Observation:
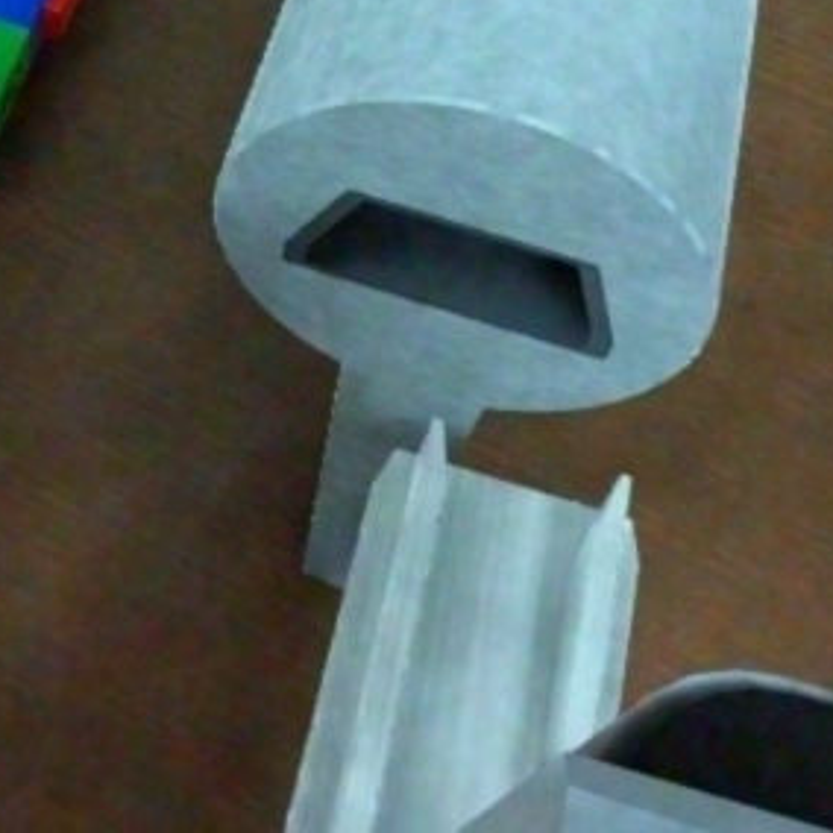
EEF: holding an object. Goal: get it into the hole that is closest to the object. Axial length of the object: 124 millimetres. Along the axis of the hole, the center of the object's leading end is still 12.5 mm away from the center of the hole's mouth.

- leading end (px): (520, 470)
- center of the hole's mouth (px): (456, 269)
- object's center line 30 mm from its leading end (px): (467, 741)
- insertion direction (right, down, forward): [0.26, -0.70, 0.66]
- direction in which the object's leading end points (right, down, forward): [0.25, -0.71, 0.66]
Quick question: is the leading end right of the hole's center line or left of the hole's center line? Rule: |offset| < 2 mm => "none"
right
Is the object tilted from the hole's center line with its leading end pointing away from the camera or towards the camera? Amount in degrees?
towards, 1°
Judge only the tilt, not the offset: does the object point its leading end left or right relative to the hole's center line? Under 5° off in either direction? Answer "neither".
neither
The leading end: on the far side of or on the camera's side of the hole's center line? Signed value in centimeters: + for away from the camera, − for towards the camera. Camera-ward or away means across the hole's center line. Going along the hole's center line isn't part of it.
1.61
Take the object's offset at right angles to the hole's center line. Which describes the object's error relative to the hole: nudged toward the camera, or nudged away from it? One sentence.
It's nudged away from the camera.
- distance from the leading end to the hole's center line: 1.98 cm
